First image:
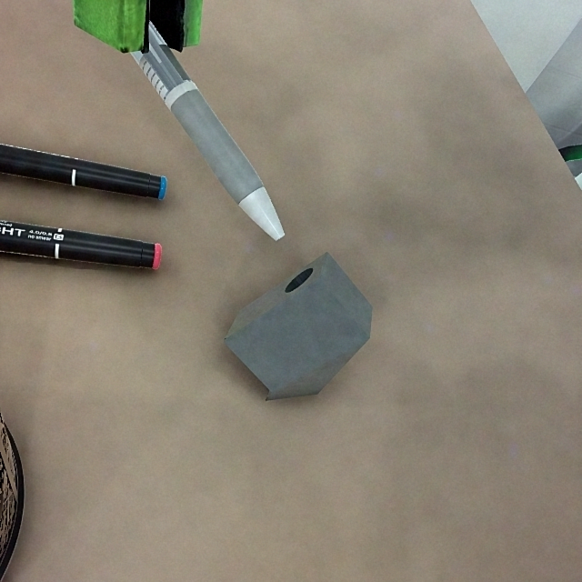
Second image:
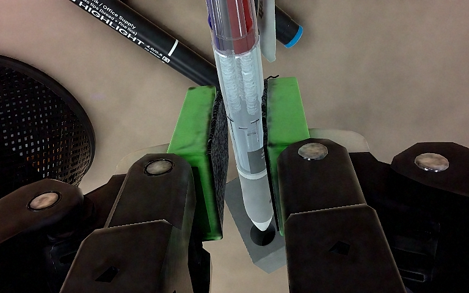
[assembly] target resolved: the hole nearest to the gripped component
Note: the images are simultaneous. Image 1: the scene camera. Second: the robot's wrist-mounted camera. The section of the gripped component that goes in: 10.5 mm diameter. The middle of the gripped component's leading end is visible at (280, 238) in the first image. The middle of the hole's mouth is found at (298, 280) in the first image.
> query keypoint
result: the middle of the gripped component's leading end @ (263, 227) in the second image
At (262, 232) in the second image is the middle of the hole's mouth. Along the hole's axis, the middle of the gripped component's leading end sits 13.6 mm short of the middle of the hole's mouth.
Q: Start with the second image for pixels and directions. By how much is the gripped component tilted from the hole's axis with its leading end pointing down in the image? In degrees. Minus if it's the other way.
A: 6.5
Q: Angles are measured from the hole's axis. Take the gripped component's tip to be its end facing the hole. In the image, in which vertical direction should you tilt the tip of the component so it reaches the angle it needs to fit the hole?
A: Up
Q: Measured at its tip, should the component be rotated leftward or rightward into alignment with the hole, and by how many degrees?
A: Rightward, 13.0°
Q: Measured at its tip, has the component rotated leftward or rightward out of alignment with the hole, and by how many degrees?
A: Leftward, 13.0°
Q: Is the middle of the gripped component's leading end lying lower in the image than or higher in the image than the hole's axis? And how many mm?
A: 2 mm lower
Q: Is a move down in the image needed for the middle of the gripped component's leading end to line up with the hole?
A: no
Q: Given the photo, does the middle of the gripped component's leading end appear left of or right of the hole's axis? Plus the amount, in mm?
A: 4 mm right
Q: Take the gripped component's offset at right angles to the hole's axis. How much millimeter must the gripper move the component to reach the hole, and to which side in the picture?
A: 4 mm to the left
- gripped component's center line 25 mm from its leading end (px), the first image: (233, 170)
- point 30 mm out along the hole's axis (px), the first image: (235, 205)
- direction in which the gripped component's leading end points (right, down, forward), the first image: [0.57, 0.82, 0.04]
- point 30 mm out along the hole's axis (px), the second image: (240, 212)
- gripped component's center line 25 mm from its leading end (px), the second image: (258, 200)
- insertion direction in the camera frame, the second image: [0.33, 0.42, 0.85]
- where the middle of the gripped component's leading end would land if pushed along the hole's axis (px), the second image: (271, 235)
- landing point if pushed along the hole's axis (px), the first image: (308, 270)
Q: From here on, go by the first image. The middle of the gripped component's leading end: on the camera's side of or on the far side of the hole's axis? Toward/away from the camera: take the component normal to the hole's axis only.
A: far side
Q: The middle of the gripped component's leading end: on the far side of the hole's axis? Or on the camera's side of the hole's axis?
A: far side
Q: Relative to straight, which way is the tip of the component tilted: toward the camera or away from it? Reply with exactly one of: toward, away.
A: toward
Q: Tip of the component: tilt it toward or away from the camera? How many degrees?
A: Away, 13.6°
